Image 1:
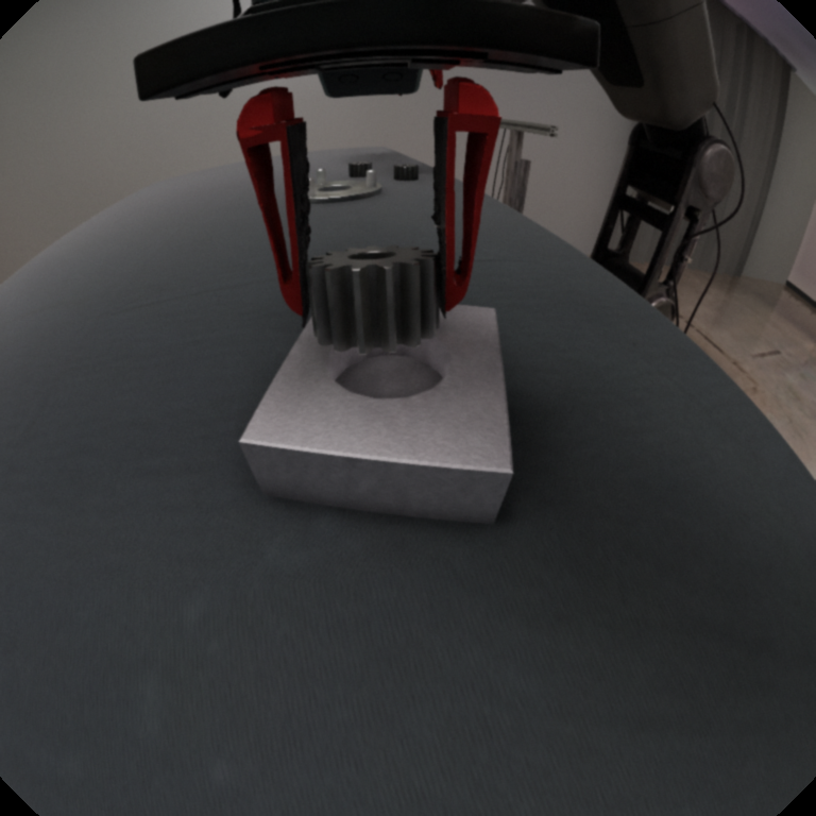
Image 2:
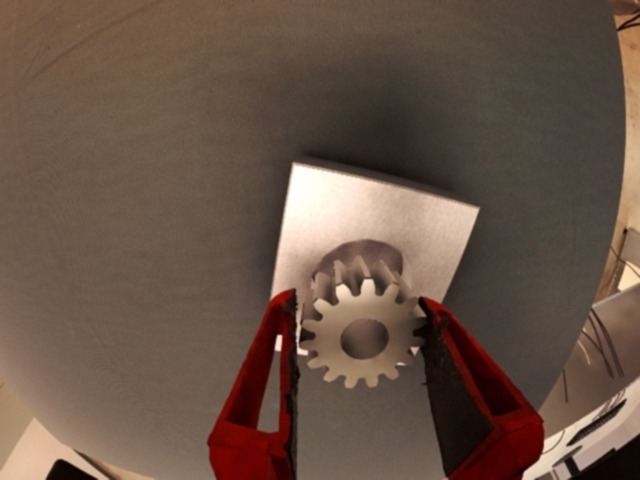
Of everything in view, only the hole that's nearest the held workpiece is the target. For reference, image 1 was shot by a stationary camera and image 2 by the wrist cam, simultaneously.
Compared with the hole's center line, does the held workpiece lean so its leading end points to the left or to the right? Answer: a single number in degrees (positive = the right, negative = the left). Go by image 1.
2

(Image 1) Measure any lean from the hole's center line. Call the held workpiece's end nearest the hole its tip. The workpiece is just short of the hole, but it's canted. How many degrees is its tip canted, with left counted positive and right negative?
-2°

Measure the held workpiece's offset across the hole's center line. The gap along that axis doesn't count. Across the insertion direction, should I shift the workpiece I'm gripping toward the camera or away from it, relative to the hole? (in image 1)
I should shift it away from the camera.

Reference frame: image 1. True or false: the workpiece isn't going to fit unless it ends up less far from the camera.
False

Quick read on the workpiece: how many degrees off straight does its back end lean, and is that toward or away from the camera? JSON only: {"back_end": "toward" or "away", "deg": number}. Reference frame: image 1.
{"back_end": "away", "deg": 11}
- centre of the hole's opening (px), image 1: (388,357)
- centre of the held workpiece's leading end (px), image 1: (376,329)
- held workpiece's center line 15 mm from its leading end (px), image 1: (374,286)
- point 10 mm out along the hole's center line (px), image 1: (388,333)
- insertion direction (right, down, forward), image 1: [-0.02, 0.72, 0.69]
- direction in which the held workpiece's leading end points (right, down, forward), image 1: [0.03, 0.84, 0.54]
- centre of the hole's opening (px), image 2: (362,286)
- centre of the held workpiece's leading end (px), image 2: (356,306)
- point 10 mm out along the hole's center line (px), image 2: (365,299)
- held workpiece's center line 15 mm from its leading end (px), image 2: (361,324)
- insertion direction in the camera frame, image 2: [-0.01, -0.38, 0.92]
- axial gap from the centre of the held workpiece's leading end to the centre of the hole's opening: 12.9 mm
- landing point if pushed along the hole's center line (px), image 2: (353,289)
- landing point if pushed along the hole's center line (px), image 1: (377,359)

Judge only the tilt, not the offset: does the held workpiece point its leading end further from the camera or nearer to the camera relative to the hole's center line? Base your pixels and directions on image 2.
further

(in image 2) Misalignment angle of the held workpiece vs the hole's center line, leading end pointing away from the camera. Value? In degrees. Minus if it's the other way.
11
